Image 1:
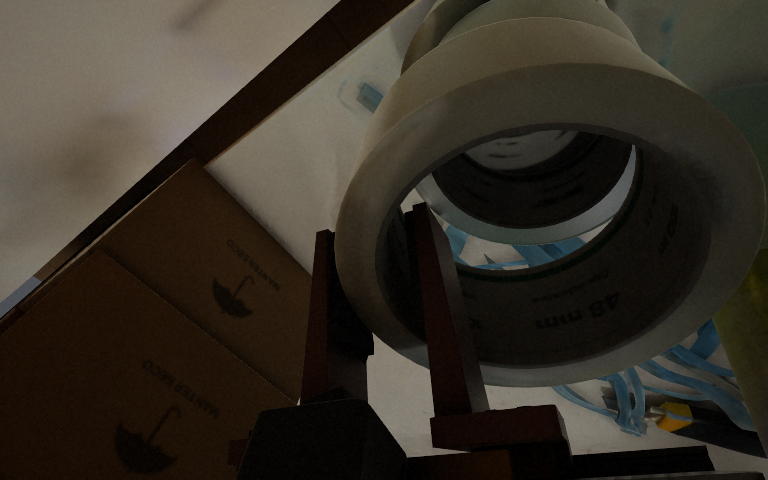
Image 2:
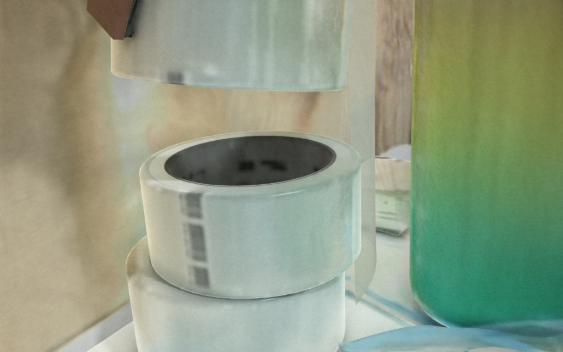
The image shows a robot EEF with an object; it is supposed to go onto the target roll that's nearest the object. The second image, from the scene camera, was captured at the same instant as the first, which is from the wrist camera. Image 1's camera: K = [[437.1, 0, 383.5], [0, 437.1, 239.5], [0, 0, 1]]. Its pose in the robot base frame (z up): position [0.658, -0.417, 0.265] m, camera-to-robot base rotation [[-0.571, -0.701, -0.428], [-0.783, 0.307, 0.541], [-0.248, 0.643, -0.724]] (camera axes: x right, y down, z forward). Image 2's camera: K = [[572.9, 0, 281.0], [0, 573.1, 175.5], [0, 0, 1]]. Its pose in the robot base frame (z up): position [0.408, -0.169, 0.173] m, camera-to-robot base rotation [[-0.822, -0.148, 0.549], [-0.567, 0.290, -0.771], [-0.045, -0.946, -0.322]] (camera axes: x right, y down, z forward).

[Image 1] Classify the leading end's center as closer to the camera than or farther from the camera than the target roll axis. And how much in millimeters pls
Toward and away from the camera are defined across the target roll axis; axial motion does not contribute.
Closer, 8 mm
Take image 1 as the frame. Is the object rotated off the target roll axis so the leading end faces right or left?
Left
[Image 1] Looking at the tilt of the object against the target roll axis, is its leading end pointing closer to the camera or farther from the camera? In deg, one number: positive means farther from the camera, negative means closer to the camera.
3
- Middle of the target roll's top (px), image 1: [522, 153]
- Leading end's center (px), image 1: [510, 184]
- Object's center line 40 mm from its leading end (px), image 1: [526, 257]
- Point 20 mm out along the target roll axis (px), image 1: [521, 179]
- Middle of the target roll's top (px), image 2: [250, 157]
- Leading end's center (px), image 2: [230, 80]
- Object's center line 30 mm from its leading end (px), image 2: [233, 13]
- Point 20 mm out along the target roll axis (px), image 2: [247, 116]
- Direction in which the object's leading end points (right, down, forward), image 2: [-0.07, 0.97, 0.22]
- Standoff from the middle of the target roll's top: 36 mm
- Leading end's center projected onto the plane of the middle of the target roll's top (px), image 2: [236, 155]
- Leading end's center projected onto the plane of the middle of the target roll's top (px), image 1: [513, 135]
